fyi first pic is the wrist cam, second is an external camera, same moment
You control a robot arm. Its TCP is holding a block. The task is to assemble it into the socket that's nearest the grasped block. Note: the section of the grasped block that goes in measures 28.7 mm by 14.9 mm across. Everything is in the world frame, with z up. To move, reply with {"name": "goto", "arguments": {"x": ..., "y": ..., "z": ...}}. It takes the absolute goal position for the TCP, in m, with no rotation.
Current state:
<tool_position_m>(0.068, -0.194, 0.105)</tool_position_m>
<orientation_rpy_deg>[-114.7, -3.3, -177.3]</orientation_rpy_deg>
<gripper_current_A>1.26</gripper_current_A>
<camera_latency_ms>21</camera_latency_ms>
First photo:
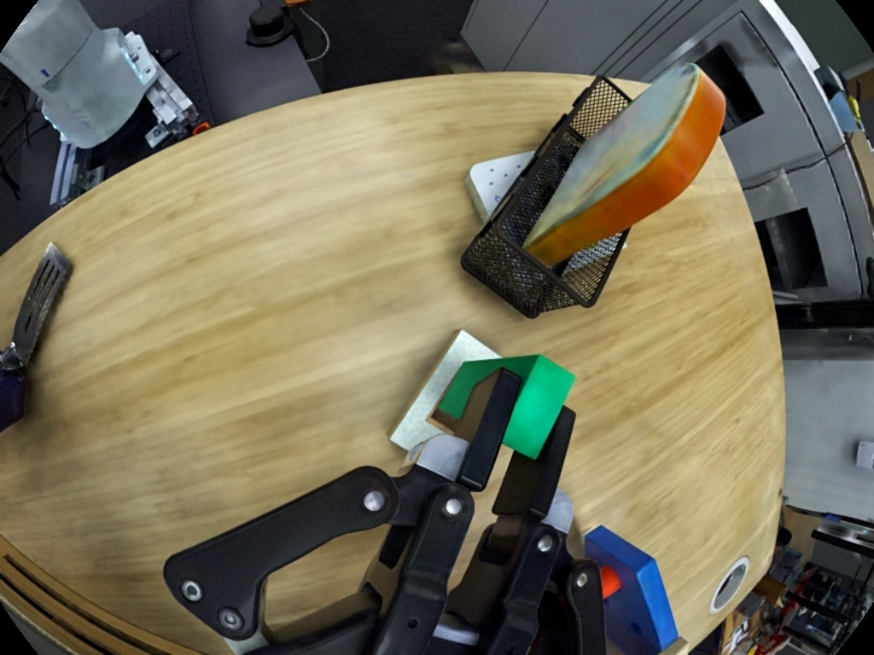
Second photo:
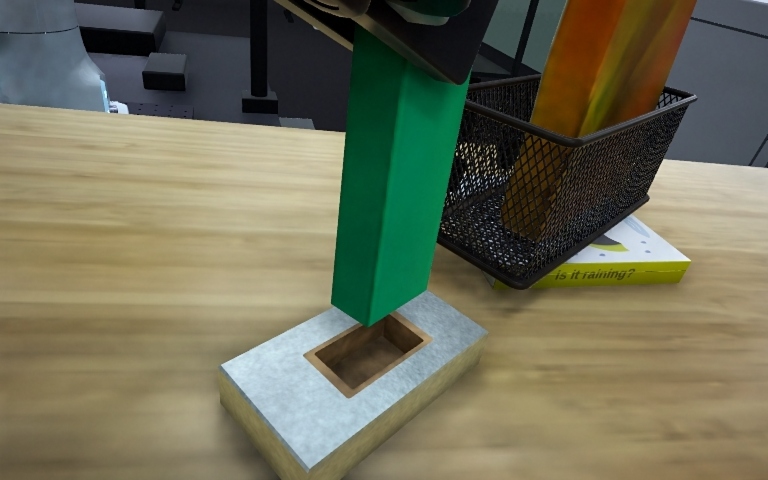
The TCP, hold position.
{"name": "goto", "arguments": {"x": 0.068, "y": -0.194, "z": 0.105}}
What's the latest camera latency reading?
21 ms
